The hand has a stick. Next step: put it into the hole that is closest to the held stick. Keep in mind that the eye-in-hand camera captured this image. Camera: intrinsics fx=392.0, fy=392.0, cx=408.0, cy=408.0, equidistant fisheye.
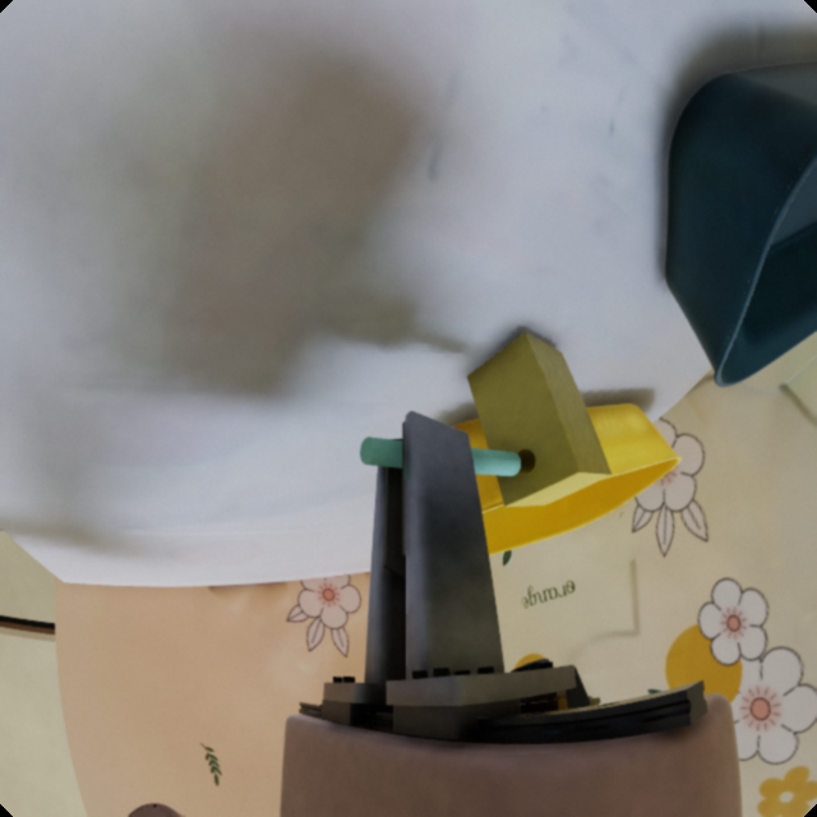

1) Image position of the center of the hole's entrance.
(525, 461)
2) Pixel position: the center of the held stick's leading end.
(512, 464)
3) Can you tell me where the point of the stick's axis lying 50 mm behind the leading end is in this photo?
(422, 456)
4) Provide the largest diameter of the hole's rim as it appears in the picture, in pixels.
25 px
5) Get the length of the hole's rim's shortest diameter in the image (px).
20 px
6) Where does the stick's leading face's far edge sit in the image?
(503, 463)
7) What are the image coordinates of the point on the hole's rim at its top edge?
(526, 448)
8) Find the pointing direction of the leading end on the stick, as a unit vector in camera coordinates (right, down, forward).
[0.82, 0.15, 0.56]
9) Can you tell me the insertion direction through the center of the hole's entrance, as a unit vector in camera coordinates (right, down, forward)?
[0.77, 0.16, 0.61]
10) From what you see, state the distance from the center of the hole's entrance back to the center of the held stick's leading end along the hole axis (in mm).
7.1 mm
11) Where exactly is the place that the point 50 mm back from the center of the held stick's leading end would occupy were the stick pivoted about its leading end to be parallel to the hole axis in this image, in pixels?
(428, 455)
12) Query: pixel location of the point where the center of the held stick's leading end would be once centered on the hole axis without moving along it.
(516, 460)
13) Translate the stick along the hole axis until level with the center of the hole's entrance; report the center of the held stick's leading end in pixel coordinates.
(521, 464)
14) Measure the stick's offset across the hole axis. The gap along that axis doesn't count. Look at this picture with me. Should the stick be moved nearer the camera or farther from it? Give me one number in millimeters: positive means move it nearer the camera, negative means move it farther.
+2.0 mm
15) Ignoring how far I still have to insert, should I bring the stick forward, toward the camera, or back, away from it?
I should bring it forward.
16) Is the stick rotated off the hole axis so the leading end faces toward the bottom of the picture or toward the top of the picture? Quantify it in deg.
up, 1 degree
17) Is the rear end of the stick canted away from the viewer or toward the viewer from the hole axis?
away
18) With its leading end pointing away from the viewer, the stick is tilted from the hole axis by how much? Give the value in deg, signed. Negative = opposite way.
-4
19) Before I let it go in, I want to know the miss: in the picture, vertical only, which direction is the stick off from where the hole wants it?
Down
